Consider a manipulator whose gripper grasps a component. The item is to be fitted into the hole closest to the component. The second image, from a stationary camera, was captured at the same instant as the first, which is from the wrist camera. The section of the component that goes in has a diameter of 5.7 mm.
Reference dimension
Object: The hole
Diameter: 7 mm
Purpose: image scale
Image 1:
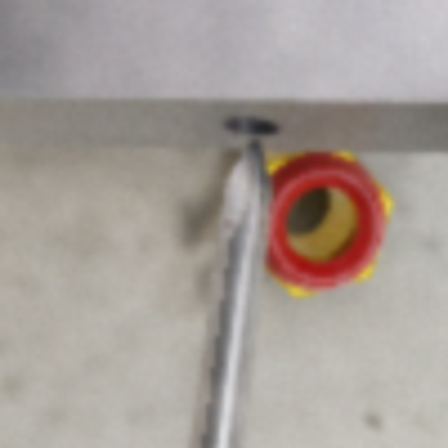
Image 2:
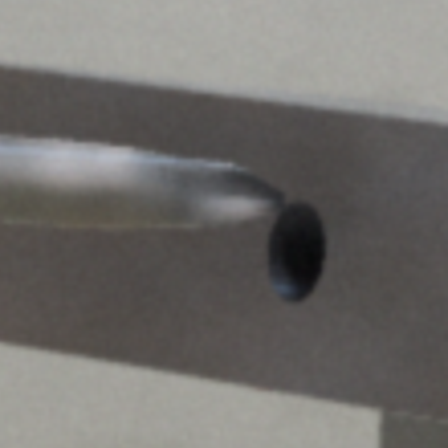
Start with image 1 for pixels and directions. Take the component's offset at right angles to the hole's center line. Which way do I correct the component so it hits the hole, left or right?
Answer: left
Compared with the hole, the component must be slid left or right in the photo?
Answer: Left
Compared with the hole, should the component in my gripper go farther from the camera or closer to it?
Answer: It should go farther from the camera.
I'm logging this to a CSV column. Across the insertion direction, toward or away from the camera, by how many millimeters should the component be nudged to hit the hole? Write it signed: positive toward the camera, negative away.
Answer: -4
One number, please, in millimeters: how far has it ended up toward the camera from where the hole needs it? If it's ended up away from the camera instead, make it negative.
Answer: +4 mm
